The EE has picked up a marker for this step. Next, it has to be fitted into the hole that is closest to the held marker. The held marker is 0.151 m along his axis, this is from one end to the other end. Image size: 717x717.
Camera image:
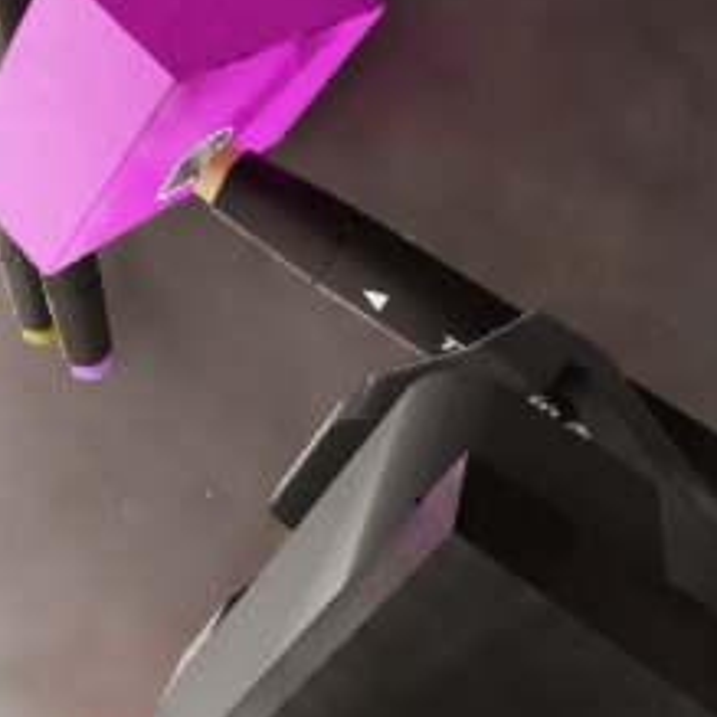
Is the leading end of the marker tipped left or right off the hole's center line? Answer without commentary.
left
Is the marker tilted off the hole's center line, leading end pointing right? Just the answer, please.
no
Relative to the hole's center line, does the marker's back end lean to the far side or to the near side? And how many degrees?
near side, 0.5 degrees
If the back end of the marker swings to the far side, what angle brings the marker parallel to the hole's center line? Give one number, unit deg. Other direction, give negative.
0.5
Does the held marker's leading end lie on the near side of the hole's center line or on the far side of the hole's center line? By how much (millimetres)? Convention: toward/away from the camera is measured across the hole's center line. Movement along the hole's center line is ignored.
Can't tell exactly from this view: probably between 10.0 mm to the near side and 3.0 mm to the far side. I'd look again from closer, or from another side.
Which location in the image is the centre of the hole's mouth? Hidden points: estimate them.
(195, 163)
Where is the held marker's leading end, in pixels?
(208, 164)
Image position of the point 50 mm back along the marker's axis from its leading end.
(430, 307)
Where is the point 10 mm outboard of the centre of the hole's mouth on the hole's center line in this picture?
(230, 198)
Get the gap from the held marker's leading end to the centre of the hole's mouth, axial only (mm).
1.8 mm
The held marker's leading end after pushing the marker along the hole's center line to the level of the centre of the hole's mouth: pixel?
(202, 158)
